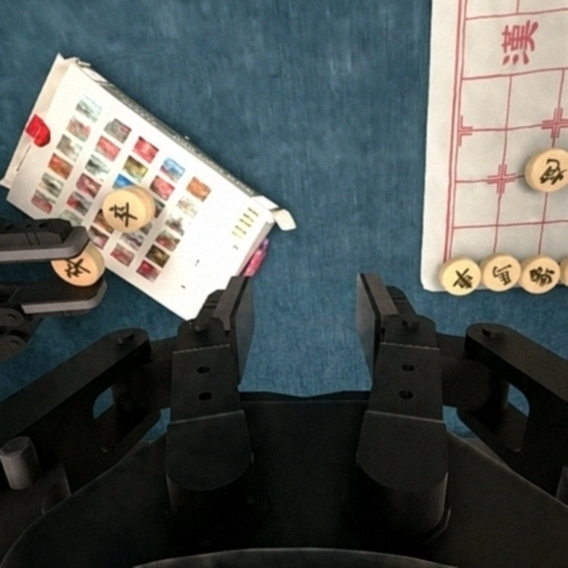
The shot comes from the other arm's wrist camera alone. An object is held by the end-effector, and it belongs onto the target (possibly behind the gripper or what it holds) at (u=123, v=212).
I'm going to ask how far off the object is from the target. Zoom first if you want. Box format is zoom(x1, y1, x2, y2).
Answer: zoom(50, 170, 200, 320)
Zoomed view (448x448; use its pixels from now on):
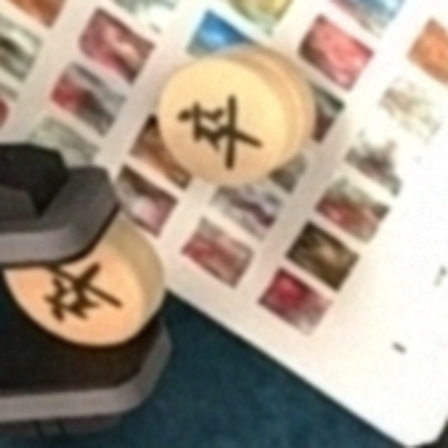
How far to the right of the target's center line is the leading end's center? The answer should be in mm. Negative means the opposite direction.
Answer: -11.7
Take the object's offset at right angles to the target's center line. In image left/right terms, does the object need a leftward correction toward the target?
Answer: No
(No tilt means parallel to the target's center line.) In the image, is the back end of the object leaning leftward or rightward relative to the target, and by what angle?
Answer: Leftward, 7°
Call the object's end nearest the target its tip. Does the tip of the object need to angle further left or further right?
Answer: Further left
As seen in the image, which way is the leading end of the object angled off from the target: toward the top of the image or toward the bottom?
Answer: top
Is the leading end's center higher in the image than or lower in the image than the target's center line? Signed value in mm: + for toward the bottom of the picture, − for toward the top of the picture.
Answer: 17.2
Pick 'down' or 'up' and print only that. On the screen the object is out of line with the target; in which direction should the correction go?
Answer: up
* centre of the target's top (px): (219, 124)
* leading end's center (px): (100, 259)
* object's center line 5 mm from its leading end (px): (85, 274)
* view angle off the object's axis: 46°
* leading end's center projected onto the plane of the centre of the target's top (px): (173, 209)
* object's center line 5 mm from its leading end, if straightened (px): (87, 267)
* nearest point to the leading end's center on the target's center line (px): (150, 164)
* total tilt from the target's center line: 17°
